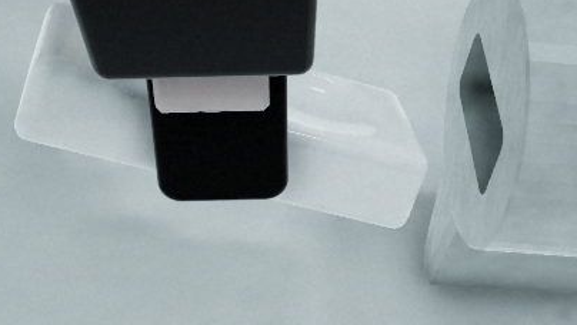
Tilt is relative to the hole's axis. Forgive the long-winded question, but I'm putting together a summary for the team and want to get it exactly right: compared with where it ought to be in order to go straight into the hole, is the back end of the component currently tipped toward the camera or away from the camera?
Toward

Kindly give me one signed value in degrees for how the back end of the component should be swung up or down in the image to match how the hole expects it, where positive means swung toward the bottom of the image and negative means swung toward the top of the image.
+10°

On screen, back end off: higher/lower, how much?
Higher, 10°

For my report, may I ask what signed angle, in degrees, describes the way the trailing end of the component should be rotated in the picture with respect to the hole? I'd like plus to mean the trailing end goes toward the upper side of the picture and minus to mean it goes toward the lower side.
-10°

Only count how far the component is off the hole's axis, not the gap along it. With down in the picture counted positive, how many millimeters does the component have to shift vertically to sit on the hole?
-10.4 mm

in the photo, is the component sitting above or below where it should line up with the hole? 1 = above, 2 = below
2

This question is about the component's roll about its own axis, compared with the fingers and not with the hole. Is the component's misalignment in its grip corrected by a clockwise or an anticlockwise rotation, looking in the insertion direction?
Clockwise

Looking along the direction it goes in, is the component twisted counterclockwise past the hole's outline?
Yes.

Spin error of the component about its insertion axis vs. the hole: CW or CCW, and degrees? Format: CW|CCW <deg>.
CCW 19

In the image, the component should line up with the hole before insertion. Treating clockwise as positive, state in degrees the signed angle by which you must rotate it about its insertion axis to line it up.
+19°
